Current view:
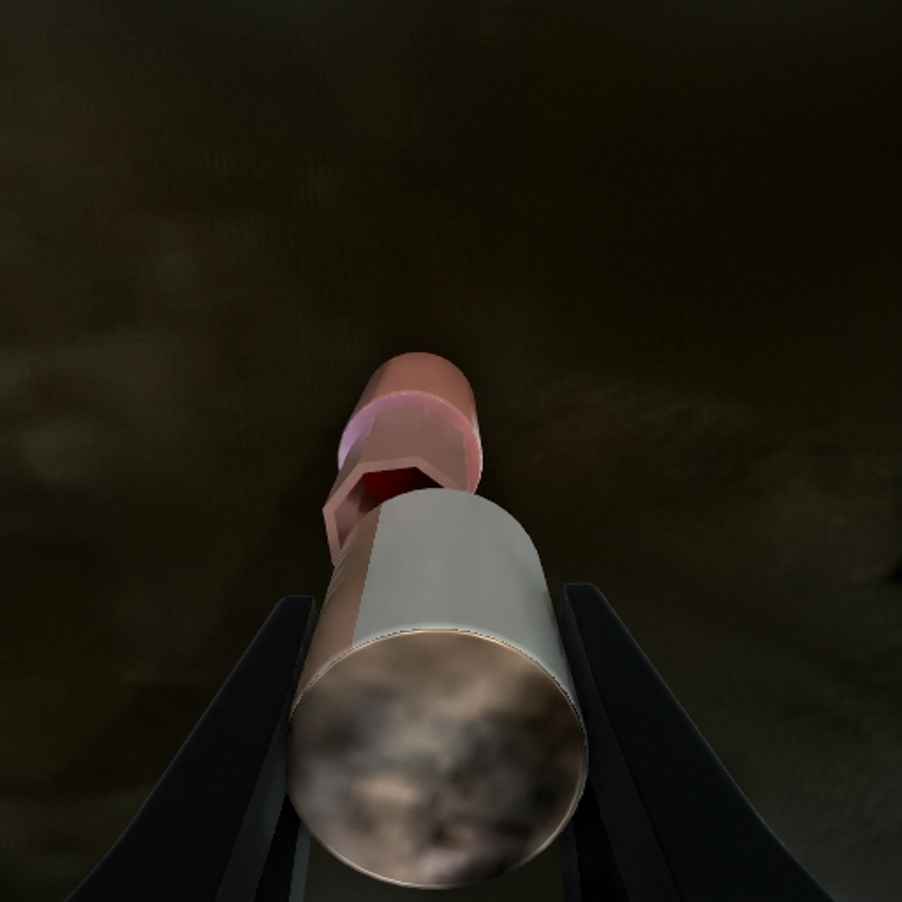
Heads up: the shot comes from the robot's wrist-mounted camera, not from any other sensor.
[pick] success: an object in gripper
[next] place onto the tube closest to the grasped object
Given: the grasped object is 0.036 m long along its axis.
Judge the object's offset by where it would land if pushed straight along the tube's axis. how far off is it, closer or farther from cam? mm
farther, 3.6 mm
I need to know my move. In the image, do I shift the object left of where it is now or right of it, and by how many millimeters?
Left of it, 5.7 mm
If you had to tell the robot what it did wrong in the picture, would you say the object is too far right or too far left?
I'd say it's too far right.
